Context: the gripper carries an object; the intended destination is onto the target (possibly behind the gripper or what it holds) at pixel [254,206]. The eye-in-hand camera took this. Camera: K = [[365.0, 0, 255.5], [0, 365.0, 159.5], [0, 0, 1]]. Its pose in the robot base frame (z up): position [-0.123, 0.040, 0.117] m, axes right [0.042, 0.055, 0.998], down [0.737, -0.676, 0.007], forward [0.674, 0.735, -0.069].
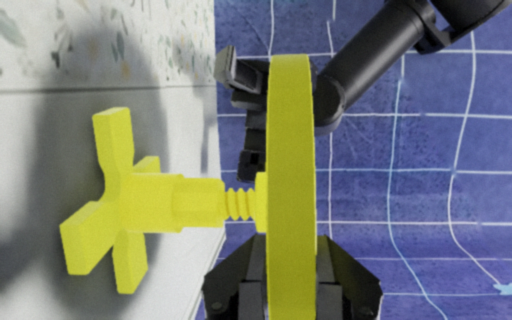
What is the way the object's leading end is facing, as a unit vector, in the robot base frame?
[0.03, 0.01, -1.00]
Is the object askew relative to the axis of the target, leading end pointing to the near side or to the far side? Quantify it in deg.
2° to the far side
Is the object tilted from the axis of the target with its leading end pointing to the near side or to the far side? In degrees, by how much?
2° to the far side
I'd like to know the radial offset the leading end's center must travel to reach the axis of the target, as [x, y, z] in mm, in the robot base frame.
[0.5, -3.3, 0.0]
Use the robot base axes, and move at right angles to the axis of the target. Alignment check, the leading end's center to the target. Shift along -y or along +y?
-y
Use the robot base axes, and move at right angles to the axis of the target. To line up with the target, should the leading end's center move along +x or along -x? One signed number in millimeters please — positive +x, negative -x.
0
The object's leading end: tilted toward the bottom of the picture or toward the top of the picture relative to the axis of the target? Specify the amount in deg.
1° down
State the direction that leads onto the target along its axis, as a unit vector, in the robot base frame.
[0.00, 0.00, -1.00]
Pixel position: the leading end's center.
[257, 201]
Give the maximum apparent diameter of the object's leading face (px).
60
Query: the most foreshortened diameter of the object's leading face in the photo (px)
6
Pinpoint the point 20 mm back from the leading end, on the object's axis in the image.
[286, 201]
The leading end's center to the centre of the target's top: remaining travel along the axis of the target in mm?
2 mm
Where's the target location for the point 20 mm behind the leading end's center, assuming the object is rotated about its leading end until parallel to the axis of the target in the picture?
[286, 202]
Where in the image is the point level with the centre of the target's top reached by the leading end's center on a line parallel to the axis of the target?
[255, 201]
